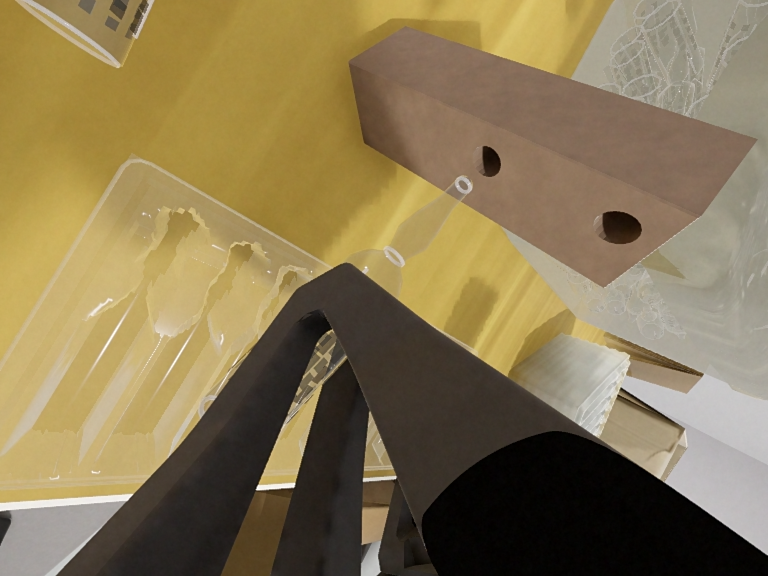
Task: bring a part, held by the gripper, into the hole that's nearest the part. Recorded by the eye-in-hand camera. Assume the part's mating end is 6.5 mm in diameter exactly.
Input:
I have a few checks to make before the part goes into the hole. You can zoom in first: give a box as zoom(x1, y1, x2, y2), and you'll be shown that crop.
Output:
zoom(350, 130, 510, 290)
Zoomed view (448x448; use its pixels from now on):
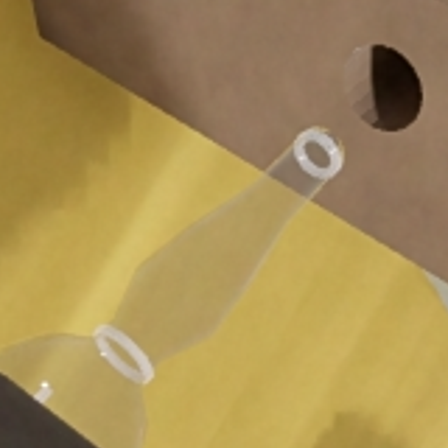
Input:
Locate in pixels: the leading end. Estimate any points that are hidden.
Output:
(335, 136)
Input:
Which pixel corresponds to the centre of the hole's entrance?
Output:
(381, 89)
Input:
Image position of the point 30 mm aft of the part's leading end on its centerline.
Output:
(137, 339)
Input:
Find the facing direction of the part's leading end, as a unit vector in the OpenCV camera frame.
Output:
[0.67, -0.71, 0.22]
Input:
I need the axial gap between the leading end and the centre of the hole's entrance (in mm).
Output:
4.1 mm
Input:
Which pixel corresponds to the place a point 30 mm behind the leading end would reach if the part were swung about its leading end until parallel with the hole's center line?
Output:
(122, 321)
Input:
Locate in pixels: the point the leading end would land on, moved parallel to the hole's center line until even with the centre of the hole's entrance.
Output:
(361, 113)
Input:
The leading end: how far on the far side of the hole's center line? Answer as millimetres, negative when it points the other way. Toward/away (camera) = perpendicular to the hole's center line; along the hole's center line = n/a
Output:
3.9
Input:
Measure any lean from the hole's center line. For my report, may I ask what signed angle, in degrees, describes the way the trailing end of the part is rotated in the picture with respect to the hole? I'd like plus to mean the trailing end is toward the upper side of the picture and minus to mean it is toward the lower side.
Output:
-4°
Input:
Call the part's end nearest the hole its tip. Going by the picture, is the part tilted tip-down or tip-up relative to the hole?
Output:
tip-up
